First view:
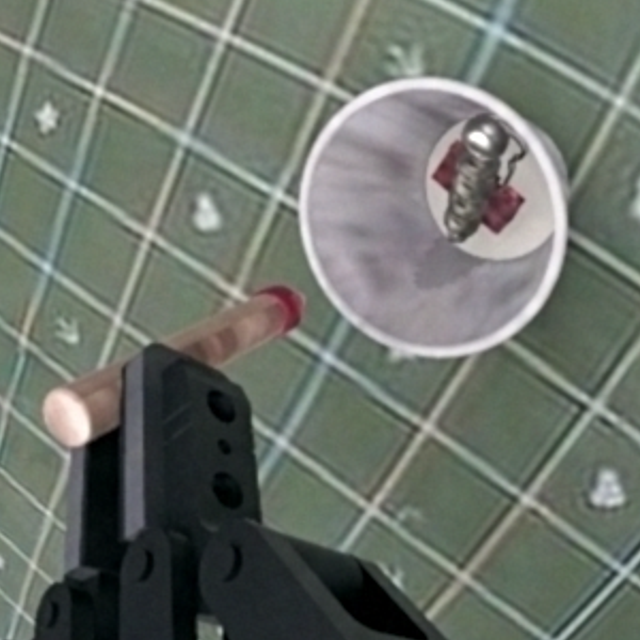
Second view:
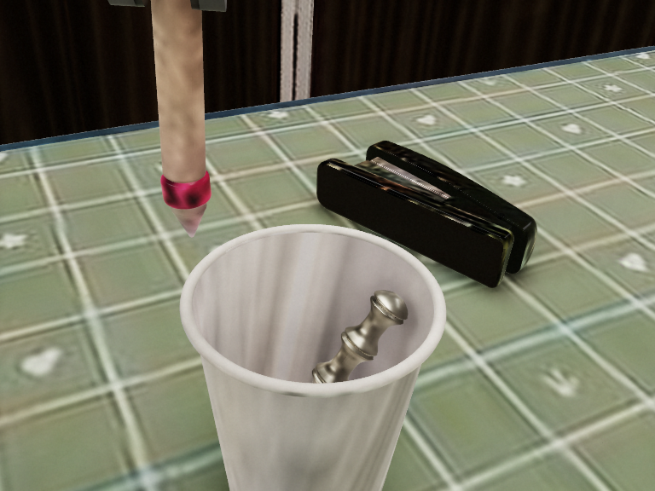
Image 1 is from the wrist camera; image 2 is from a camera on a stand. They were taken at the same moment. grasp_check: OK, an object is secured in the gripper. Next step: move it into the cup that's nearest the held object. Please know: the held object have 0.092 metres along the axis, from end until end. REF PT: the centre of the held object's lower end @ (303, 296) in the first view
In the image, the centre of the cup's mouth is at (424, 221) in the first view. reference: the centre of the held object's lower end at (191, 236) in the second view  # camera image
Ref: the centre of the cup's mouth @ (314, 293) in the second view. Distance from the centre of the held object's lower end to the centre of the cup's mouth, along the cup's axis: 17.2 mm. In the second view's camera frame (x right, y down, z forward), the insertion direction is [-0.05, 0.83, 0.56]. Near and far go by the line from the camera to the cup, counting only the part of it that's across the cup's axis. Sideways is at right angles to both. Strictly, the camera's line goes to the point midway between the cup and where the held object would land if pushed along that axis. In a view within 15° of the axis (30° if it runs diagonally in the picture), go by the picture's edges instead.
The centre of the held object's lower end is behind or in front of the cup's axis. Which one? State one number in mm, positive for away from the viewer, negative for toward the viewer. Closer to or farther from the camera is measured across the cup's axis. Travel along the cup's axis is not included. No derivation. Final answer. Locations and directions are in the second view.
3.4
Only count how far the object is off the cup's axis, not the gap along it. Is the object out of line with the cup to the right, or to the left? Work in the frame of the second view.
left
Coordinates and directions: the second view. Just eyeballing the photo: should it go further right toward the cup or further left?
It should go further right.
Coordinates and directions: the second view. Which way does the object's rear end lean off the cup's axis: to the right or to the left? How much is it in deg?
0.8 degrees right
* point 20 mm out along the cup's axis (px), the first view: (398, 233)
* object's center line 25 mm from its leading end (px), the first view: (256, 320)
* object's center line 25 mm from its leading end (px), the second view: (186, 150)
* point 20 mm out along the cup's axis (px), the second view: (316, 233)
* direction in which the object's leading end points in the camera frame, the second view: [-0.06, 0.83, 0.56]
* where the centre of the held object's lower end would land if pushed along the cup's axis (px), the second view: (195, 288)
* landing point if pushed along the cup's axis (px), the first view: (331, 282)
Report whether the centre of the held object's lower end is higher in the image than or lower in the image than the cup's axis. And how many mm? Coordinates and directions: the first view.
3.2 mm lower
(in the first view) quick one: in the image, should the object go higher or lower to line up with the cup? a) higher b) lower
a
